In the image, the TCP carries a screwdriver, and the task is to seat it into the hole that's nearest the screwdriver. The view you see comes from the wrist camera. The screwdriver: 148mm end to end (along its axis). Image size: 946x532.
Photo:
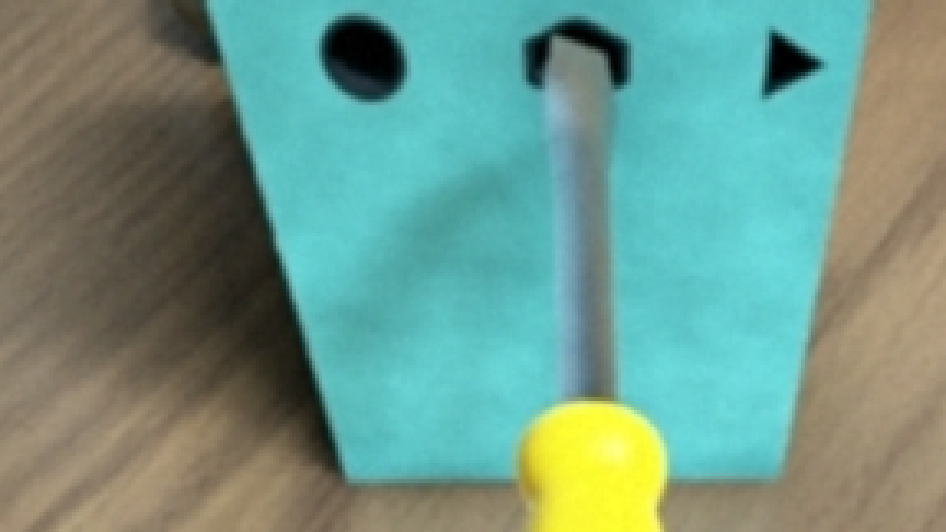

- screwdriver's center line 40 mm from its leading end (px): (586, 393)
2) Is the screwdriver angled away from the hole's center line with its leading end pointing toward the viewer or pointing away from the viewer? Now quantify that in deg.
toward, 2 deg
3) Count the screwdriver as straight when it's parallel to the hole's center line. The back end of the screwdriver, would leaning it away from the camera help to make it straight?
No
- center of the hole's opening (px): (576, 62)
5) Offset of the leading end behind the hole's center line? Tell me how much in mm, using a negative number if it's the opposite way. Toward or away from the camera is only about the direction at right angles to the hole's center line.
-7
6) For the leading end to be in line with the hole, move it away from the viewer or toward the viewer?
away
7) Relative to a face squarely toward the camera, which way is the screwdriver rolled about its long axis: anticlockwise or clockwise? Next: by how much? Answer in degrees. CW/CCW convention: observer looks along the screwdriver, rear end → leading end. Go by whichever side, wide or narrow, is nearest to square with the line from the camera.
clockwise, 19 deg
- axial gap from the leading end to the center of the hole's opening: 8 mm
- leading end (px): (577, 47)
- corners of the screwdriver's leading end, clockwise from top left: (551, 31), (607, 51), (602, 63), (547, 43)
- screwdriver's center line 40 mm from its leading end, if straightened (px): (587, 382)
